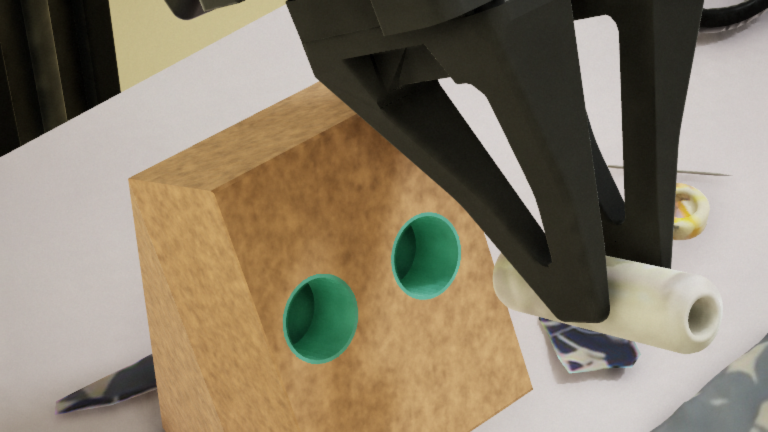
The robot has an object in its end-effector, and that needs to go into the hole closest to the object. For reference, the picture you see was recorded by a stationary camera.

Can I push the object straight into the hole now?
Not yet. Swing the object's tail end 2° up in the image, pivoting on its leading end. Move the object 5 mm towards the camera. Then push it straight in.
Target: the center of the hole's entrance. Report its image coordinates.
(426, 256)
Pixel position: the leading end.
(514, 273)
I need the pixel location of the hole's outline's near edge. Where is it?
(394, 250)
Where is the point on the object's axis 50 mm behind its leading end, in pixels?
(673, 310)
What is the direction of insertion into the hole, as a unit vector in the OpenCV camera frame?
[-0.59, -0.09, 0.80]
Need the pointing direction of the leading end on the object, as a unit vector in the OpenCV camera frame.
[-0.59, -0.13, 0.80]
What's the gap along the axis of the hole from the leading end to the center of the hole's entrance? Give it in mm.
27 mm
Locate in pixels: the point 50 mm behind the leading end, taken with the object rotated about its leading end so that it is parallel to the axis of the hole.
(672, 301)
